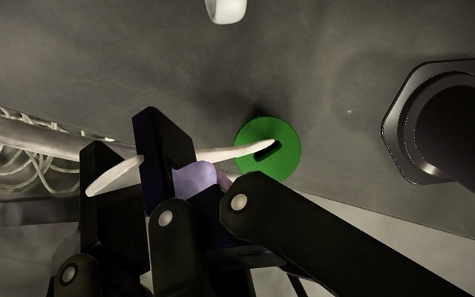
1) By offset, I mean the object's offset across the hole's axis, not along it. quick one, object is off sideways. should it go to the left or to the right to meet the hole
to the left

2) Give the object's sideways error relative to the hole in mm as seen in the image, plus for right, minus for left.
+1.6 mm

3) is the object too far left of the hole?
no

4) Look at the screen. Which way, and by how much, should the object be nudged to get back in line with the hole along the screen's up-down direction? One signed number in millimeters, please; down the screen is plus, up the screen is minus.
+4.3 mm

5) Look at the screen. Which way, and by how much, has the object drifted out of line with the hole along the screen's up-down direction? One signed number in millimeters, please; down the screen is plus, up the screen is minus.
-4.3 mm

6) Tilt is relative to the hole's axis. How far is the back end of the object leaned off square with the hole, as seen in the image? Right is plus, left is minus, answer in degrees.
-12.3°

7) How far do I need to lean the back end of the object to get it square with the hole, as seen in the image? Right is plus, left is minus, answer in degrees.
12.3°

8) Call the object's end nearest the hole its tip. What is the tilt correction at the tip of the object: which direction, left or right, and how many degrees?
Left, 12.3°
